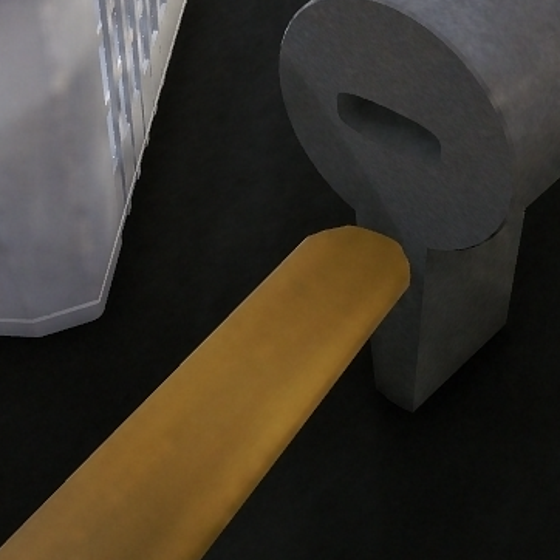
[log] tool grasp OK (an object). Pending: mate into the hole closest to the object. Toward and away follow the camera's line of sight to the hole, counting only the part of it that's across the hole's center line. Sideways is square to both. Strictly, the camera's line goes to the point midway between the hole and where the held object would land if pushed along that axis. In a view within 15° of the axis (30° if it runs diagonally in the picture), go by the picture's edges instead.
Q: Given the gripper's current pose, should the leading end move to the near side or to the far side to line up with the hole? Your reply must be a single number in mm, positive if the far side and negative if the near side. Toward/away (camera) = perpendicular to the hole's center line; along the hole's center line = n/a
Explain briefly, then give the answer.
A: Leading end at (371, 244), hole at (387, 128)
Gap along the axis ≈ 13.4 mm
Pushed straight in, it lands at (419, 203)
Its miss has a component of 23.5 px to the far side
Scale that way ≈ 3.41 px/mm
Offset = 23.5 / 3.41 = 6.9 mm
Answer: -6.9
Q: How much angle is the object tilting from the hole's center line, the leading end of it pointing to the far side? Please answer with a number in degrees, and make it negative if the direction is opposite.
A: +15
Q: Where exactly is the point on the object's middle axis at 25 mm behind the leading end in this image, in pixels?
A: (302, 325)
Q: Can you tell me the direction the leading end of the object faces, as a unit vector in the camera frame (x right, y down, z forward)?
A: [0.58, -0.52, 0.63]
